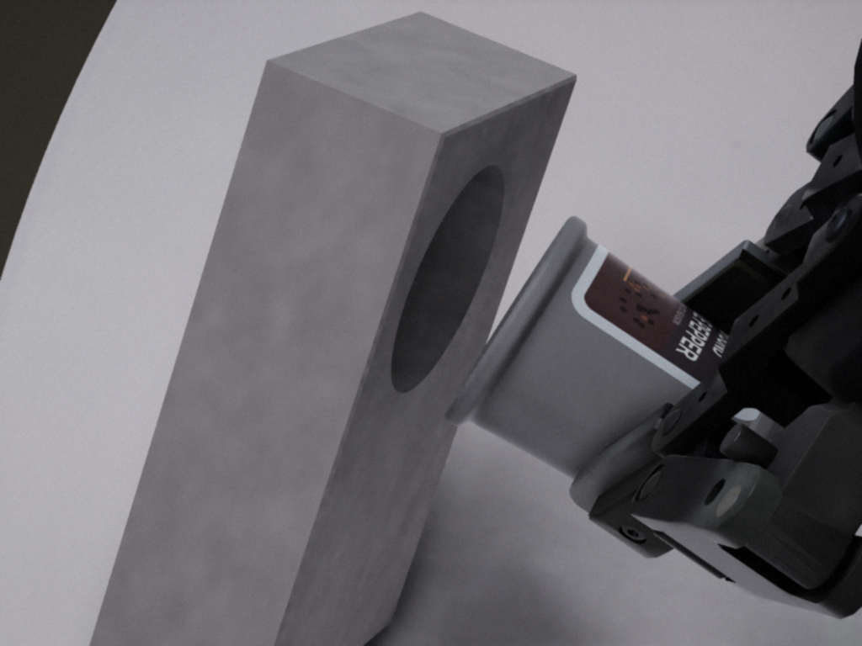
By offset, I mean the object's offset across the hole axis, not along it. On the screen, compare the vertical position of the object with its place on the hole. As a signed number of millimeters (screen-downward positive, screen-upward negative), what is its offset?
+1.7 mm
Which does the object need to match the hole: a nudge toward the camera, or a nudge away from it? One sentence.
It needs a nudge toward the camera.
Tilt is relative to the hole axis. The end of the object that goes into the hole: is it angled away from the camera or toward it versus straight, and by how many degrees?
Toward the camera, 15°
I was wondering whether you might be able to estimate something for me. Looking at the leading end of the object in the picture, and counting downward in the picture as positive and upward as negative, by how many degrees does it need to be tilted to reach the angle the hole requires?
+10°
